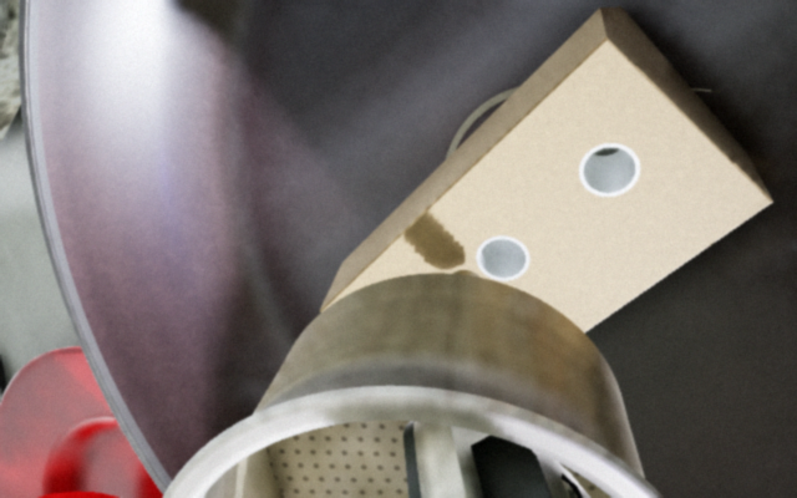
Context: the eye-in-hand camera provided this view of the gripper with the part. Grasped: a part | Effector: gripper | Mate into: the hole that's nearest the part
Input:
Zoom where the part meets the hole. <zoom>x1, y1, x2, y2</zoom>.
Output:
<zoom>340, 240, 570, 470</zoom>
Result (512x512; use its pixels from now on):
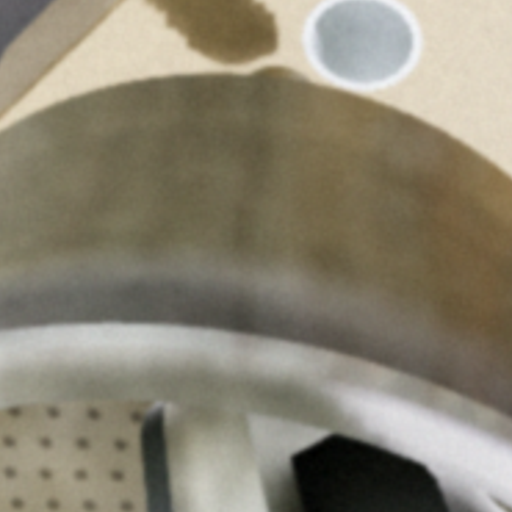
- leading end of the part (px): (276, 107)
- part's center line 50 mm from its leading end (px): (240, 376)
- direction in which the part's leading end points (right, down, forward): [0.14, -0.38, 0.91]
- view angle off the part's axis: 26 degrees
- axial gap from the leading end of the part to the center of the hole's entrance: 6.2 mm
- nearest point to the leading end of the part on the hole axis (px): (358, 72)
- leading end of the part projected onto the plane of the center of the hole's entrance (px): (282, 76)
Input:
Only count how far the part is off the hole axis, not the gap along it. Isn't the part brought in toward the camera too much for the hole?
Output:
No
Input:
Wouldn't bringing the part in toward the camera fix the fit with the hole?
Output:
Yes
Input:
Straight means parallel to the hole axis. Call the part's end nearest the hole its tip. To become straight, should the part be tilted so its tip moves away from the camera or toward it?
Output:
It should be tilted so its tip moves toward the camera.
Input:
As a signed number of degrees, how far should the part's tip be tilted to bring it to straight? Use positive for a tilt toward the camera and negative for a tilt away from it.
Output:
+10°
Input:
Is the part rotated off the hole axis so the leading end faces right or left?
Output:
left
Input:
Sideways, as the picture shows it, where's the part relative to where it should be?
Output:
Too far left
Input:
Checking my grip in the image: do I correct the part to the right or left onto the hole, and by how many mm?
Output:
Right, 8.0 mm
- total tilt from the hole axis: 10 degrees
